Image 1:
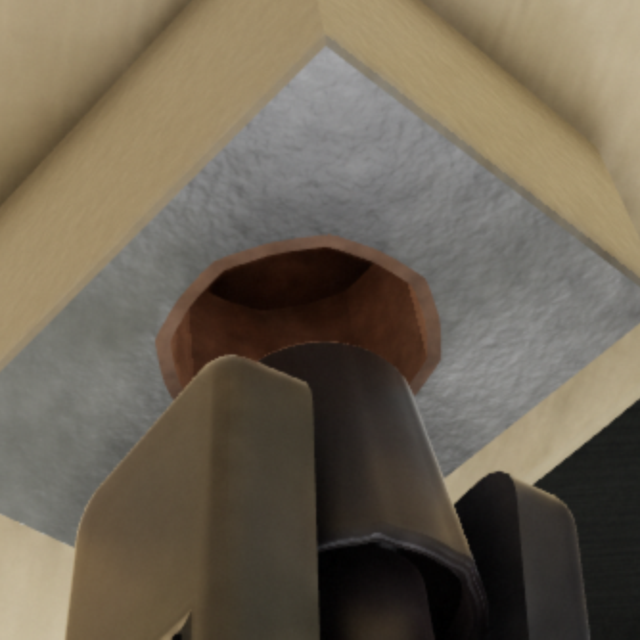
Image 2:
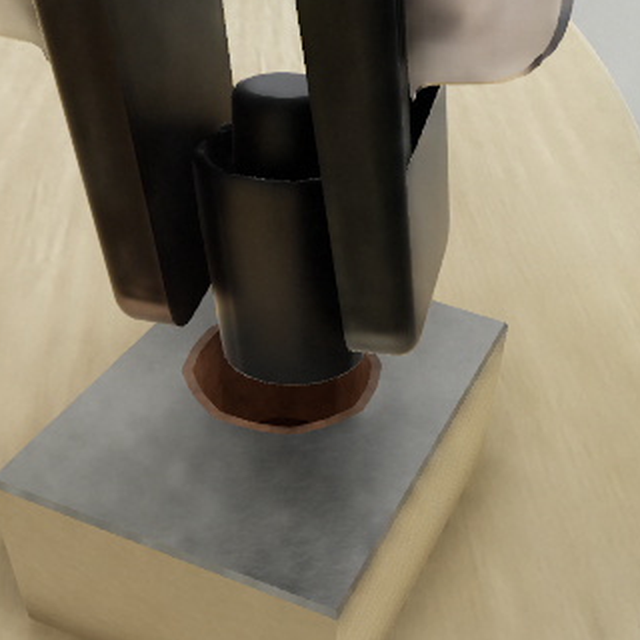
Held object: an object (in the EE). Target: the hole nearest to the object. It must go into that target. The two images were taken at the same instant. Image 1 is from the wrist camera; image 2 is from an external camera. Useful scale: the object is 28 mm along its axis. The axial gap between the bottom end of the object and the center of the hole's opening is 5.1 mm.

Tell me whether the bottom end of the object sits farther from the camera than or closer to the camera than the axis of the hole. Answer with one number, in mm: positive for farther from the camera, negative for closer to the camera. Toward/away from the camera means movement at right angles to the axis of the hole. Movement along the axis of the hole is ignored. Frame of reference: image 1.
3.0
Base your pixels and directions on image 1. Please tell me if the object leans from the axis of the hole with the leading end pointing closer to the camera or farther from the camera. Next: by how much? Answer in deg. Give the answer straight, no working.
farther, 7°
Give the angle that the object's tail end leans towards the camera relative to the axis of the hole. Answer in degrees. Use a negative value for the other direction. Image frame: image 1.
7
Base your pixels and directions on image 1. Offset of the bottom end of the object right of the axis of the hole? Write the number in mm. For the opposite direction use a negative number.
0.2
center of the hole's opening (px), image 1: [301, 350]
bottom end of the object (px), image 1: [316, 421]
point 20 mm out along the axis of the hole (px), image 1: [332, 544]
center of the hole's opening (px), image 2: [283, 367]
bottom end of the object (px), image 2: [295, 347]
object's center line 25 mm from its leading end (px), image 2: [285, 121]
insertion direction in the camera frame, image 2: [-0.10, 0.71, 0.70]
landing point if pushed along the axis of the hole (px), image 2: [295, 382]
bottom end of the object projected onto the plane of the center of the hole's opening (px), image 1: [308, 377]
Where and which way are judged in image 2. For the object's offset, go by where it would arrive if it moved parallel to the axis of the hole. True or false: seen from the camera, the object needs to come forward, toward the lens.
False
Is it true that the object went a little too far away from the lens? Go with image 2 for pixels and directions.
No
